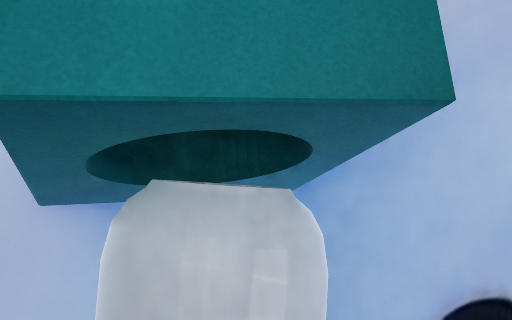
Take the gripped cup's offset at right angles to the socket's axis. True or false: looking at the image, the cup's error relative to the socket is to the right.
True

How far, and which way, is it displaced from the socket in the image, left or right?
5.1 mm right

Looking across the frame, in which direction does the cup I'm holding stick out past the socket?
To the right.

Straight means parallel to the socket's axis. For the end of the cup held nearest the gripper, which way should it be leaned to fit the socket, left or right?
right

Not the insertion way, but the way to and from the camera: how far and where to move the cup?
4.4 mm farther from the camera

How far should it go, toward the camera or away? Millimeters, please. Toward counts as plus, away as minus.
-4.4 mm

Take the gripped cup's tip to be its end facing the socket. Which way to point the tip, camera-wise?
Away from the camera.
